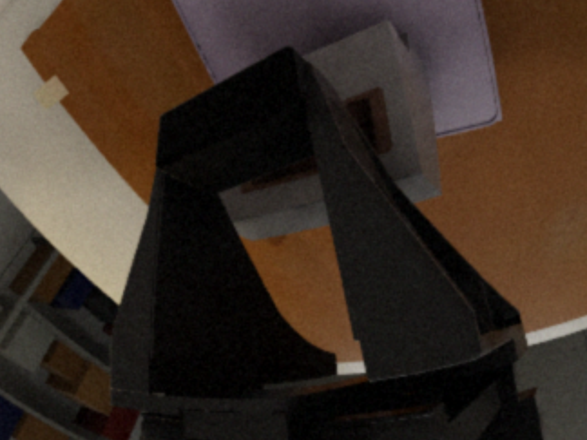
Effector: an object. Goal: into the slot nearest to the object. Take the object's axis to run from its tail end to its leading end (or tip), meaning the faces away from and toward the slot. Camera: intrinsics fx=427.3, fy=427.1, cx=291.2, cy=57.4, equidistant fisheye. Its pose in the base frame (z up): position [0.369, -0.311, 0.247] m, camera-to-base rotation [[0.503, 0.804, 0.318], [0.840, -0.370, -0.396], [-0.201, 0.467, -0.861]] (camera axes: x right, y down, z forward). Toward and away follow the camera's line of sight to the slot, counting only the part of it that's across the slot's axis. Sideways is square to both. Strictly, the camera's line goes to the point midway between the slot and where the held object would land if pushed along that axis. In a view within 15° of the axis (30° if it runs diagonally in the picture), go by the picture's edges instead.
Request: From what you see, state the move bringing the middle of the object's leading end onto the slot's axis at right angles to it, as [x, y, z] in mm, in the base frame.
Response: [-5.5, -1.3, -12.0]
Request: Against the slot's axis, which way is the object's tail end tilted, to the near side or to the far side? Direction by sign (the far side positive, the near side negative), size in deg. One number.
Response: 0
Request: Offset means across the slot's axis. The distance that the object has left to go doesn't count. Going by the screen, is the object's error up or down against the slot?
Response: The error is down on the screen.
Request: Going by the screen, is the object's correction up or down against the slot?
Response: The correction is up on the screen.
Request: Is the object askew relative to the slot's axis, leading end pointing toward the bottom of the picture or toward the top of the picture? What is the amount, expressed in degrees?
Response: 1° up
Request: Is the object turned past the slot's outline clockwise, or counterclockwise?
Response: counterclockwise
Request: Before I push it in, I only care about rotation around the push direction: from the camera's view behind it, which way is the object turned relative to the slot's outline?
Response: Counterclockwise
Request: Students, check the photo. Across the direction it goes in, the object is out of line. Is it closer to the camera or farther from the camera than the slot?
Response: Closer
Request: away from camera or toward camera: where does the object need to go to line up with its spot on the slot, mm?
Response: away from camera, 10.5 mm
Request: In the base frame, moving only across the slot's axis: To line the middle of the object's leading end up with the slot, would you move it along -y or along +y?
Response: -y
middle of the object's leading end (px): [271, 146]
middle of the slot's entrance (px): [308, 143]
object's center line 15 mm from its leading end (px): [241, 125]
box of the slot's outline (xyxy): [251, 95, 377, 186]
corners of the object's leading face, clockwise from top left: [211, 147], [336, 88], [348, 143], [211, 197]
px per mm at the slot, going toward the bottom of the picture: 2.7
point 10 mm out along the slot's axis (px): [294, 132]
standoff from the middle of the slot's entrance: 25.9 mm
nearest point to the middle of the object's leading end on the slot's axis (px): [268, 112]
